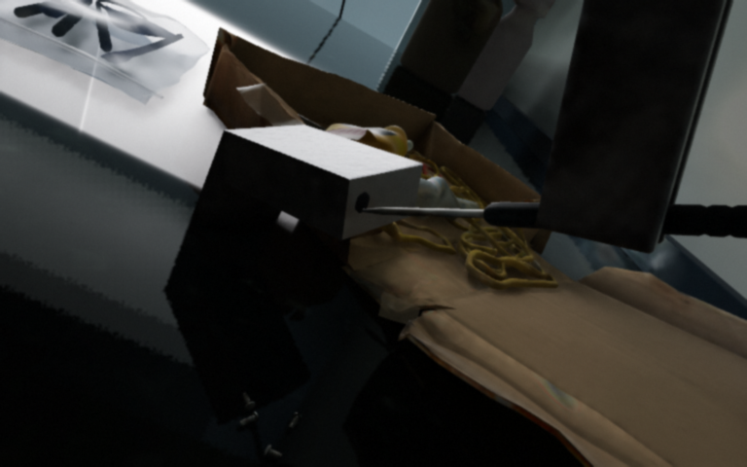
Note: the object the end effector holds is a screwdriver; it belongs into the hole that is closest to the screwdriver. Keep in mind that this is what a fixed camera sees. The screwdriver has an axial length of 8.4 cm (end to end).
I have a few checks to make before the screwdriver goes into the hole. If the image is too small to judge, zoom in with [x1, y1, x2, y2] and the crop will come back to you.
[340, 150, 500, 310]
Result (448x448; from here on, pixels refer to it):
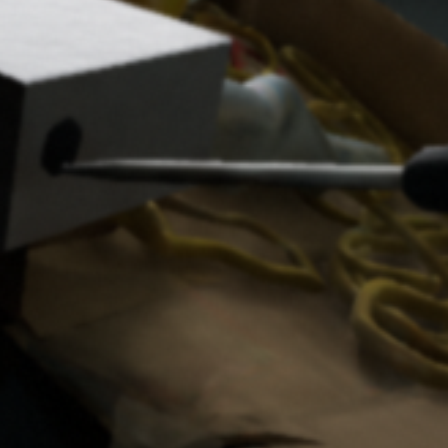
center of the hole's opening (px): (61, 147)
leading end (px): (63, 169)
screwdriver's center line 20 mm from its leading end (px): (265, 175)
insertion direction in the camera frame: [-0.76, -0.35, 0.54]
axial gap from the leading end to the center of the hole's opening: 1 mm
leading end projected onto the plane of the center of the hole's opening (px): (55, 165)
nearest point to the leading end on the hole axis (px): (70, 150)
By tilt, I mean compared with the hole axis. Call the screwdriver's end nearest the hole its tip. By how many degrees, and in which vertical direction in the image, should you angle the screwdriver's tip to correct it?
17° up
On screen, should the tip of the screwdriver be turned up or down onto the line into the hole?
up
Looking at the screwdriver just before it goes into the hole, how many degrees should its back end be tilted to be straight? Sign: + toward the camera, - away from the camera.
-4°
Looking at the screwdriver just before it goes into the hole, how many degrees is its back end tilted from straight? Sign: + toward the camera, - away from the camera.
+4°
